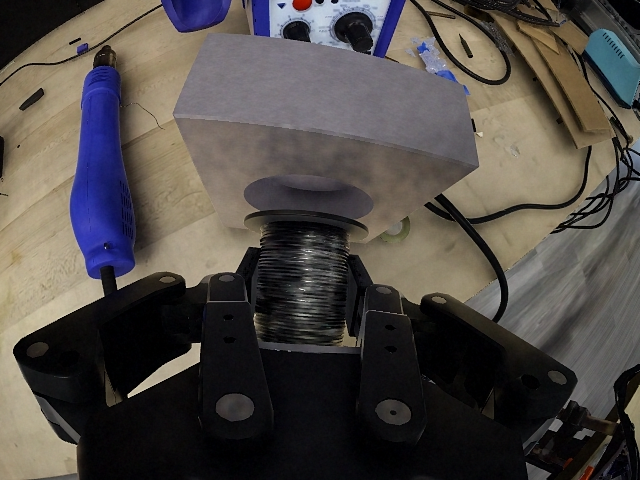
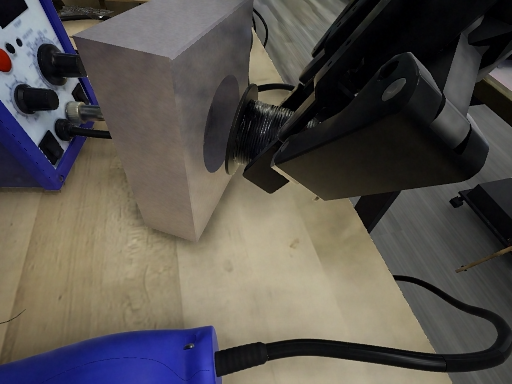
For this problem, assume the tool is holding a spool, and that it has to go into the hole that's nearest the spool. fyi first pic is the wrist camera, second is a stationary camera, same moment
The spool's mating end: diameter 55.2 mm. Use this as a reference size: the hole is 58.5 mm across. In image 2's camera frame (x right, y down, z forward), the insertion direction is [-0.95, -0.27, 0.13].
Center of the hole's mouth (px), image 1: [308, 203]
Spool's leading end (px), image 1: [306, 227]
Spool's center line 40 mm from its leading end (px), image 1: [298, 318]
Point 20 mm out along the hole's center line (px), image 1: [304, 246]
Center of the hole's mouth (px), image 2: [223, 126]
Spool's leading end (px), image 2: [241, 130]
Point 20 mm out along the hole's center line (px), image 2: [255, 134]
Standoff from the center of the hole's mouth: 11 mm
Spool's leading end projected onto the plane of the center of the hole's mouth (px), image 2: [223, 126]
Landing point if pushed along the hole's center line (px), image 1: [308, 203]

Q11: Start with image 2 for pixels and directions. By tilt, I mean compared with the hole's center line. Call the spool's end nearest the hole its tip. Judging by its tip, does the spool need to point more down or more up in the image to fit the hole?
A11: down
